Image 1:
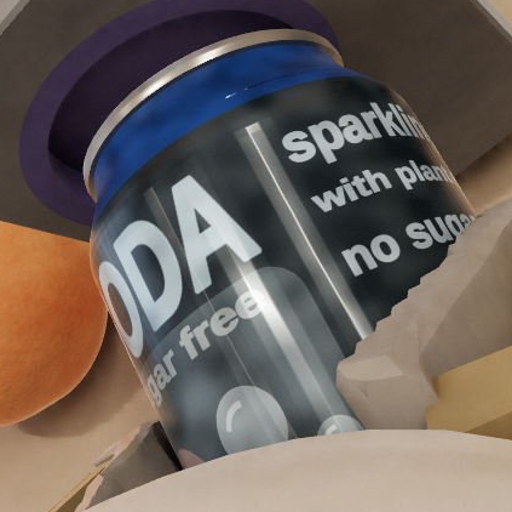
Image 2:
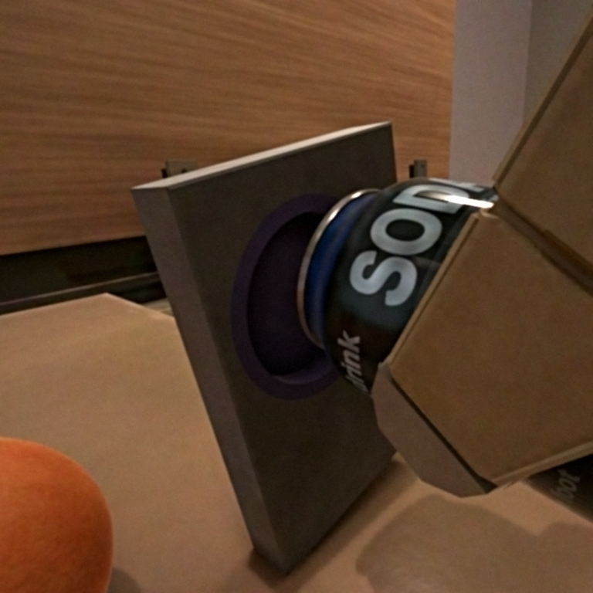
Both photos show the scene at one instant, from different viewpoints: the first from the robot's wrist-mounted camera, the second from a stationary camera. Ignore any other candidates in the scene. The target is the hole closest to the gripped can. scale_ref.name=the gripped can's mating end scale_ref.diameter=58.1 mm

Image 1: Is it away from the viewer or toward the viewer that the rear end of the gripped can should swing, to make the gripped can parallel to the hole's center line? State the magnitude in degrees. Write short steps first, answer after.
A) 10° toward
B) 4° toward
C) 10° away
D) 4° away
If it were straight, the gripped can would be seen about 53° from end-on
It's seen about 63° from end-on
Its rear end leans 63 - 53 = 10° away from the viewer, so its leading end points toward the viewer
Answer: A
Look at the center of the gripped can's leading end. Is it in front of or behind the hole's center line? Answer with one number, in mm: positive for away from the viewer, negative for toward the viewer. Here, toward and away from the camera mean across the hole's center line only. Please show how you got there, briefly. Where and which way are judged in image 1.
Image 1: leading end at (214, 126), hole at (188, 124)
Image 2: leading end at (355, 272), hole at (315, 299)
Let g be the gap along the axis, d the offset away from image 1's camera, and s the offset to the right in image 1
s ≈ 4.6 mm
In image 1 it looks 2.5 mm out along the axis: 0.79 g + 0.61 d - 0.01 s = 2.5
In image 2 it looks -11.5 mm across the axis (down is positive): 0.99 d - 0.1 s = -11.5
Solving: g = 11.8 mm, d = -11.2 mm
Answer: -11.2
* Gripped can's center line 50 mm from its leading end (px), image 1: (335, 351)
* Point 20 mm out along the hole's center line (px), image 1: (223, 196)
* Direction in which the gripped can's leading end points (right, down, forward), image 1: [-0.44, -0.85, 0.30]
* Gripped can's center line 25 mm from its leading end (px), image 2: (421, 295)
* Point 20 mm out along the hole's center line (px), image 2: (362, 309)
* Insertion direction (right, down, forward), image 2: [-0.70, -0.15, 0.70]
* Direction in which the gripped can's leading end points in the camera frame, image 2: [-0.69, -0.31, 0.66]
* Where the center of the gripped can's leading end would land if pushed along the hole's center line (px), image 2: (328, 268)
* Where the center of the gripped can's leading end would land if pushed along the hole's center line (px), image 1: (193, 83)
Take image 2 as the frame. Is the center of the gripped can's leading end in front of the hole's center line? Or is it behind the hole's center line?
Behind
